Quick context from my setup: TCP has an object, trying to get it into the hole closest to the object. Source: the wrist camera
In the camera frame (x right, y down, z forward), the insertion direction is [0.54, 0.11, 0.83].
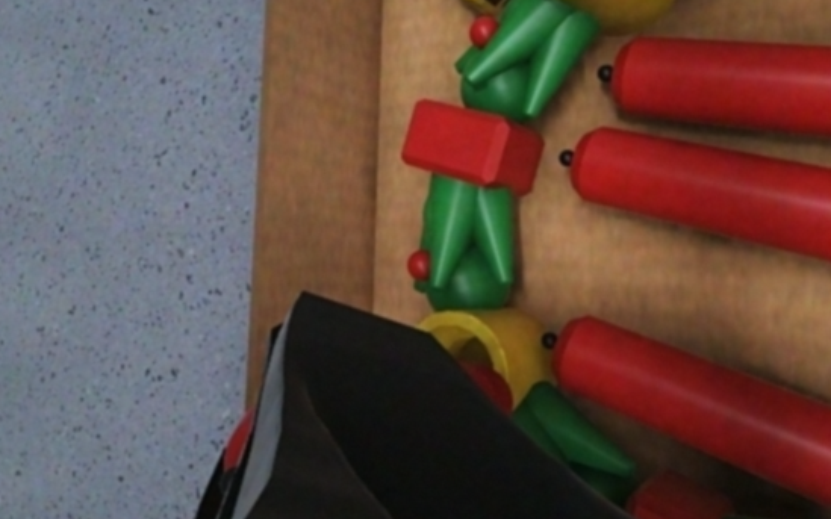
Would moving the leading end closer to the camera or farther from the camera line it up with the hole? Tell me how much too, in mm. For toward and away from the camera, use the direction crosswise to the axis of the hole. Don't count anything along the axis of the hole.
Farther, 10.7 mm
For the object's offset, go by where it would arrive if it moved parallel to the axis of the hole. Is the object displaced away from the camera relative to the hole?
No
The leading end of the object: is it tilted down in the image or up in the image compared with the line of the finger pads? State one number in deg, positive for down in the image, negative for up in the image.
1
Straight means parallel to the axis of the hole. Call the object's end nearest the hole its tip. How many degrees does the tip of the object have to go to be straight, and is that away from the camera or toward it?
3°, away from the camera
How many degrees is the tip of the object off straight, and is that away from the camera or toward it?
3°, toward the camera
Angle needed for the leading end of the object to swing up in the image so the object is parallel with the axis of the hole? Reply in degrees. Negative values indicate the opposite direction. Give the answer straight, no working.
-1
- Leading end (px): [484, 399]
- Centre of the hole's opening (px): [450, 373]
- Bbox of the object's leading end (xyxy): [454, 363, 516, 434]
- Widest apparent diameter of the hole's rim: 98 px
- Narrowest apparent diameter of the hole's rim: 82 px
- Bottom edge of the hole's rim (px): [462, 422]
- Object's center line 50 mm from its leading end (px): [277, 469]
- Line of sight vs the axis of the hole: 30°
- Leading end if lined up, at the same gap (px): [426, 378]
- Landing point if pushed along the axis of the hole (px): [507, 392]
